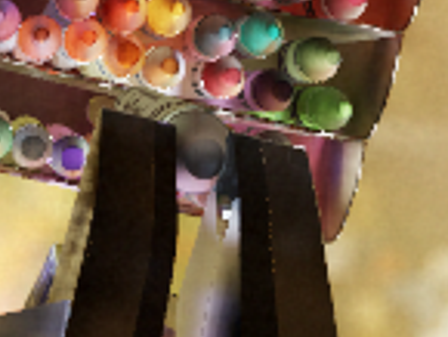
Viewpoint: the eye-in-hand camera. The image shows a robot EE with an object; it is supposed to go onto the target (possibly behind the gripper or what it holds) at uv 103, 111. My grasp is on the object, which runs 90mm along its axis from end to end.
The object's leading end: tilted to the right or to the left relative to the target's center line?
Right
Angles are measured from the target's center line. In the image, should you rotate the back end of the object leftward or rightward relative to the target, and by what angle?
Rightward, 2.3°
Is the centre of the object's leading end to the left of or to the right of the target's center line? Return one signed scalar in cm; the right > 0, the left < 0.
-0.29
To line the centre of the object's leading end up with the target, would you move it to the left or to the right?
Right
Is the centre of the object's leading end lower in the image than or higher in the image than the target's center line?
Higher
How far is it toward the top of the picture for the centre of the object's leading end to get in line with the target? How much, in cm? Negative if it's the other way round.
-0.20
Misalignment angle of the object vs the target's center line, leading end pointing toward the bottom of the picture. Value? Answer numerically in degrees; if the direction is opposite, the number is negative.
-1.6
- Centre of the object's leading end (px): [137, 110]
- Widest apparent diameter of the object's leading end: 50 px
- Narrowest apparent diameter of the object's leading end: 49 px
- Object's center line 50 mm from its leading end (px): [165, 130]
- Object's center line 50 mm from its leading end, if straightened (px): [182, 117]
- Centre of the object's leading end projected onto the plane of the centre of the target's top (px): [91, 103]
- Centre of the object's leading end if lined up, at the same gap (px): [155, 123]
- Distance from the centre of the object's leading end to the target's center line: 0.35 cm
